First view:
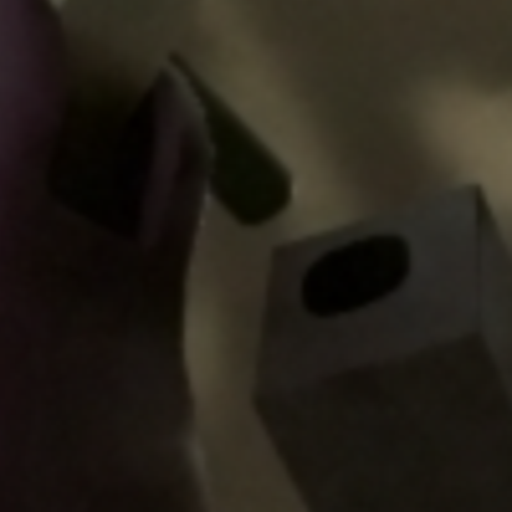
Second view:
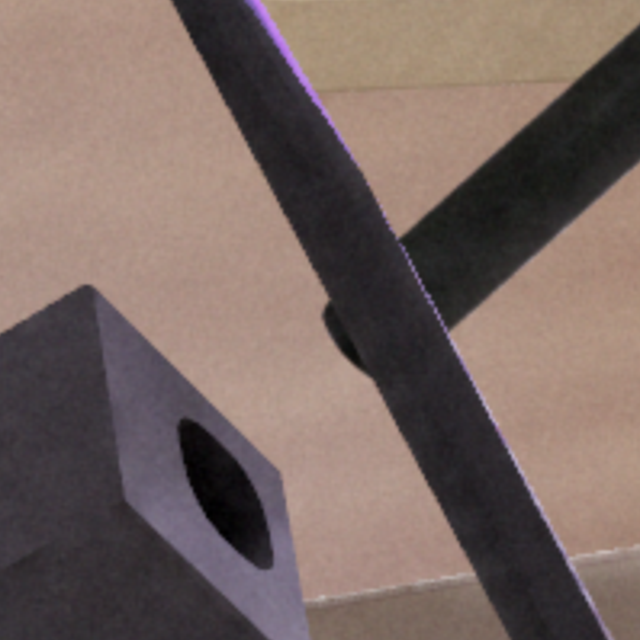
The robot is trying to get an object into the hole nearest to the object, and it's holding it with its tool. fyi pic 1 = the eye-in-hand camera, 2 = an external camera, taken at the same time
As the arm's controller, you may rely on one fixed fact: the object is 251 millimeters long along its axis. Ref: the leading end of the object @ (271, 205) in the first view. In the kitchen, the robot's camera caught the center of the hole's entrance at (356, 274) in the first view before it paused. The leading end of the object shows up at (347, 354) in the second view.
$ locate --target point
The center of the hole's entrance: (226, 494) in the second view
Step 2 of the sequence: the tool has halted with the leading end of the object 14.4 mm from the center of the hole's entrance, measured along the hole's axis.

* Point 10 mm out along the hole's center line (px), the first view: (325, 209)
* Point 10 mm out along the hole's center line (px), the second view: (327, 436)
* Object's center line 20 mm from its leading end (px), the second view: (532, 189)
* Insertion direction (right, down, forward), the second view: [-0.81, 0.46, 0.36]
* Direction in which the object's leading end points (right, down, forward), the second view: [-0.73, 0.65, 0.21]
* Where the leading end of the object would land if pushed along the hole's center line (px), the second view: (201, 438)
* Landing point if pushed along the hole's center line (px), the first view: (317, 299)

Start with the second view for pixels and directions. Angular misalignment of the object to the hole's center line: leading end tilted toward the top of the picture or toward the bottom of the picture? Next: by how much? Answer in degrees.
Down, 12 degrees

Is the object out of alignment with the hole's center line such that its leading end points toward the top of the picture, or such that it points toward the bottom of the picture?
Down

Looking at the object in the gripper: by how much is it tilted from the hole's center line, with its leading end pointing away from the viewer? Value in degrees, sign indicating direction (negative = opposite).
-9

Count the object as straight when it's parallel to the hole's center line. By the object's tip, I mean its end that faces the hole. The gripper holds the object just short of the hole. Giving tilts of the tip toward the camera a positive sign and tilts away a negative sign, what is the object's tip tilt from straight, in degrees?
+9°

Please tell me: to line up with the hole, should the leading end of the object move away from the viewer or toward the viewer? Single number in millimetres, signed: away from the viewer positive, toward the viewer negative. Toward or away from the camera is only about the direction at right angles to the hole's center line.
-1.6

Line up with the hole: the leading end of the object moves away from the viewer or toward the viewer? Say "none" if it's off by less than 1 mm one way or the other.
Toward
